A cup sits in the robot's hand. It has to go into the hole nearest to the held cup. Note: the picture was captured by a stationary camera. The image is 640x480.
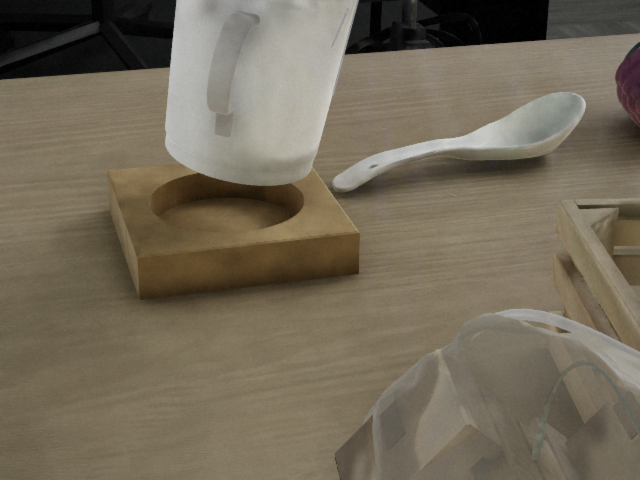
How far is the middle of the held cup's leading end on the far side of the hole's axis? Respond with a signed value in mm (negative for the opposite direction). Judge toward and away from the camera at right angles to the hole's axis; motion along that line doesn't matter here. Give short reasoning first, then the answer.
Leading end at x=238, y=153, hole at x=227, y=200
Gap along the axis ≈ 19.3 mm
Pushed straight in, it lands at x=239, y=194
Its miss has a component of 5.1 px further from the camera
Scale that way ≈ 0.92 px/mm
Offset = 5.1 / 0.92 = 5.5 mm
So: 5.5
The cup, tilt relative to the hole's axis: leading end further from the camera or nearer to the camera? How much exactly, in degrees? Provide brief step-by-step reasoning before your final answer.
If it were straight, the cup would be seen about 68° from end-on
It's seen about 67° from end-on
Its tail end leans 68 - 67 = 1° nearer to the camera, so its leading end points further from the camera
So: further, 1°
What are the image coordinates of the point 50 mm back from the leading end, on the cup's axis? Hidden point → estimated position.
x=258, y=45
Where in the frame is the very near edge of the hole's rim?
x=227, y=233
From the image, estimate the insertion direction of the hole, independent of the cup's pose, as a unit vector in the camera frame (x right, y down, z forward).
[-0.01, 0.90, 0.43]
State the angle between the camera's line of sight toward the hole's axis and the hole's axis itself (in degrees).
66°
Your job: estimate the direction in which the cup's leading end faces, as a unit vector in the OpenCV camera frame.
[-0.19, 0.88, 0.43]
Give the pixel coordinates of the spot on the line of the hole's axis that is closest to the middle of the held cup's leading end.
x=226, y=159
